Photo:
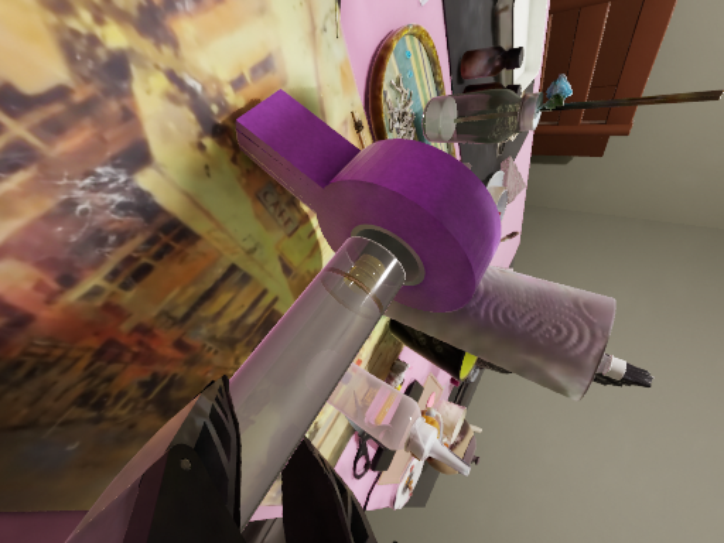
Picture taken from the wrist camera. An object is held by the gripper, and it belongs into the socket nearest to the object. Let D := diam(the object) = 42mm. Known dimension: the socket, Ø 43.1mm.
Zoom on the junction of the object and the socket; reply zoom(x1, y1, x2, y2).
zoom(220, 180, 520, 480)
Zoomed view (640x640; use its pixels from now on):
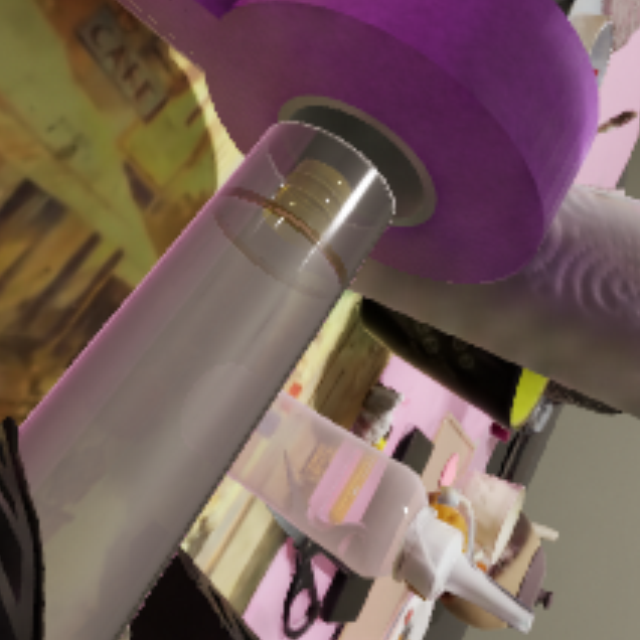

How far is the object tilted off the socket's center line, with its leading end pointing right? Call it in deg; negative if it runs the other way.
0

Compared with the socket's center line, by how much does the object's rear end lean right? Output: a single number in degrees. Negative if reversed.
0

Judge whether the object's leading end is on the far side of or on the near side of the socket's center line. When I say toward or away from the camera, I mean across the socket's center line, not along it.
far side

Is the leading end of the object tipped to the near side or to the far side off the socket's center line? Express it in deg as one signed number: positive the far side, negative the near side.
+1

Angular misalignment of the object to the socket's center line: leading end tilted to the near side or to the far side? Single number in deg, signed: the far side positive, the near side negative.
+1
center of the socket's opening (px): [352, 165]
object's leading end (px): [327, 178]
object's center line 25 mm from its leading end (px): [276, 246]
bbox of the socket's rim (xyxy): [287, 105, 424, 218]
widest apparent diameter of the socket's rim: 159 px
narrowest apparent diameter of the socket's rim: 78 px
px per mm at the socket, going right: 3.7
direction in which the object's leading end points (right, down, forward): [0.54, -0.72, 0.42]
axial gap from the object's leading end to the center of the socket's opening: 5.1 mm
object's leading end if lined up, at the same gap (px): [342, 179]
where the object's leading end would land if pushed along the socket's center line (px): [337, 165]
